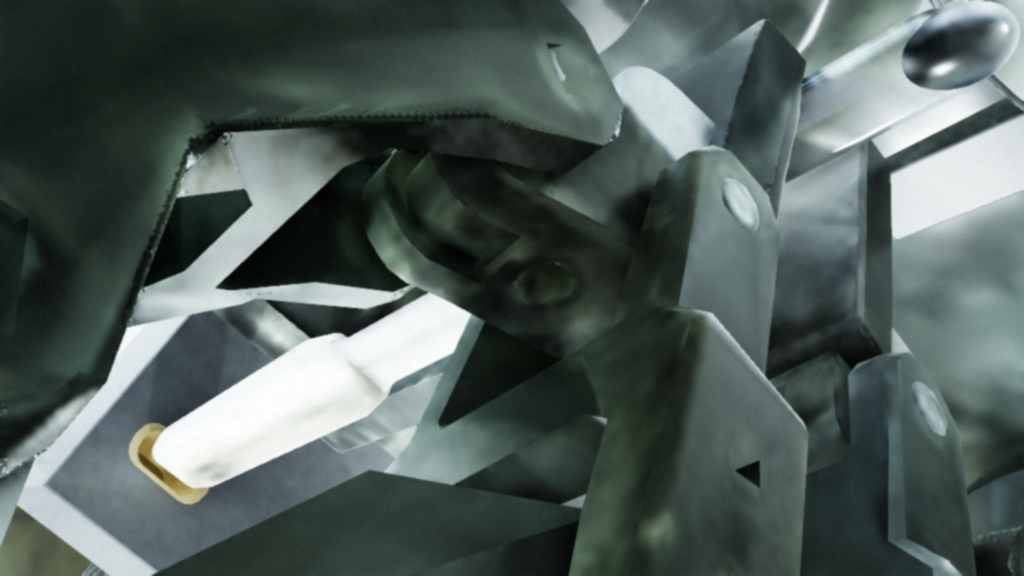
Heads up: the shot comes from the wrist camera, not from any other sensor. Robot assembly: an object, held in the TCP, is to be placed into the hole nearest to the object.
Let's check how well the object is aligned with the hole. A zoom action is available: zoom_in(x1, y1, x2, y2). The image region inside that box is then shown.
zoom_in(100, 326, 350, 576)
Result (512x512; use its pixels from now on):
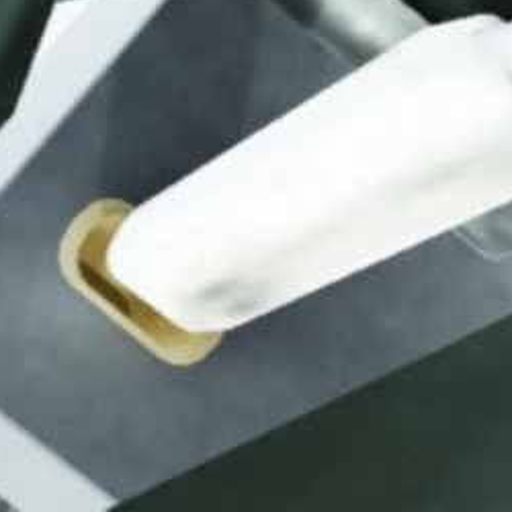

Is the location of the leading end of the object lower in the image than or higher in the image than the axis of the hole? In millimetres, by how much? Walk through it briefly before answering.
Leading end at (160, 281), hole at (147, 282)
Gap along the axis ≈ 3.6 mm
Pushed straight in, it lands at (148, 283)
Its miss has a component of 1.5 px down in the image
Scale that way ≈ 7.69 px/mm
Offset = 1.5 / 7.69 = 0.2 mm
So: Lower, 0.2 mm

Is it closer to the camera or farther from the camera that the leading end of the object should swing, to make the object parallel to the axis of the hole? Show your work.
Leading end at (160, 281)
50 mm back along its center line: (324, 191)
If it were straight, that would be at (358, 253)
The difference has a component of 24.6 px closer to the camera
At about 7.99 px/mm, that's 24.6 / 7.99 = 3.1 mm
Its rear end leans asin(3.1 / 50) = 4° that way, so its leading end points farther from the camera
So: Closer

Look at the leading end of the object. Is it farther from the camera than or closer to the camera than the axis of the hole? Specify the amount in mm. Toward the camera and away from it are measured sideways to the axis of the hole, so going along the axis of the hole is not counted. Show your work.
Leading end at (160, 281), hole at (147, 282)
Gap along the axis ≈ 3.6 mm
Pushed straight in, it lands at (148, 283)
Its miss has a component of 0.4 px farther from the camera
Scale that way ≈ 7.37 px/mm
Offset = 0.4 / 7.37 = 0.1 mm
So: Farther, 0.1 mm

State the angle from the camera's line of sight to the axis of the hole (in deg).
25°

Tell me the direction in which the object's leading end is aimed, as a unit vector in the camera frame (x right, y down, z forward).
[-0.61, 0.33, 0.72]
